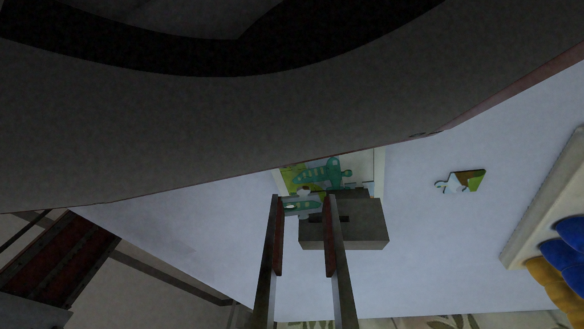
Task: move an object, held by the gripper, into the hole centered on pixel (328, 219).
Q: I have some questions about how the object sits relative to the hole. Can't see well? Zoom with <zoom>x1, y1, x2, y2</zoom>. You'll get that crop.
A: <zoom>230, 150, 370, 290</zoom>
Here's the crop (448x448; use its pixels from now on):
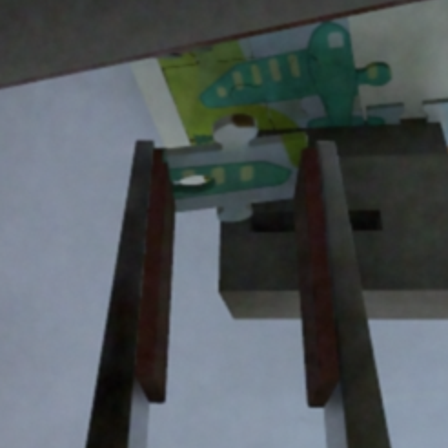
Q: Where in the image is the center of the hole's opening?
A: (313, 221)
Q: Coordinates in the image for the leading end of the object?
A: (234, 217)
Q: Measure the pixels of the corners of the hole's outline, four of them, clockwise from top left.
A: (248, 212), (380, 209), (382, 230), (248, 232)
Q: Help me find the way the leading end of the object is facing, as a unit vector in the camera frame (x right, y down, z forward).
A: [0.04, 0.58, 0.81]
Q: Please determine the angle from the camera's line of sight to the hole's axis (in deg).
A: 19
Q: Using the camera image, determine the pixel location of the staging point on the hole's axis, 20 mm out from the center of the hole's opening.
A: (311, 188)
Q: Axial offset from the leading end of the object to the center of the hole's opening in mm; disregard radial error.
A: 2.0 mm
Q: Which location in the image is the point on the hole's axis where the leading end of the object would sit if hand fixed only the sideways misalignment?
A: (313, 218)
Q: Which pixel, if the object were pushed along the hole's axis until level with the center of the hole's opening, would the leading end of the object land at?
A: (235, 220)
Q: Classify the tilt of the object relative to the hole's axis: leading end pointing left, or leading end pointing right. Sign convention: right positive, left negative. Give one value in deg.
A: -7
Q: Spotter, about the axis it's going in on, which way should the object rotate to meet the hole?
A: Clockwise
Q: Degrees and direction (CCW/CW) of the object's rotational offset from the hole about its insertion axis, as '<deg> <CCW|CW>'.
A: 9 CCW
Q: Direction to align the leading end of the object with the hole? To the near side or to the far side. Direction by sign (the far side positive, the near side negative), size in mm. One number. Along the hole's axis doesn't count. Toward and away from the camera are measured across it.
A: -3.9
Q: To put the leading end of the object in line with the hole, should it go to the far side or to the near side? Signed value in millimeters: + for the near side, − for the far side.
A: 3.9
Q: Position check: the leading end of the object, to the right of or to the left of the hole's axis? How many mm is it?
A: 18.6 mm left
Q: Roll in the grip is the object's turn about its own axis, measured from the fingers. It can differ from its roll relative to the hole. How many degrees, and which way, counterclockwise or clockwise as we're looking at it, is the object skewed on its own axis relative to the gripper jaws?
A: 8 degrees counterclockwise
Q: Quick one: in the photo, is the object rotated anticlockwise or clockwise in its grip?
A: It's rotated anticlockwise in its grip.
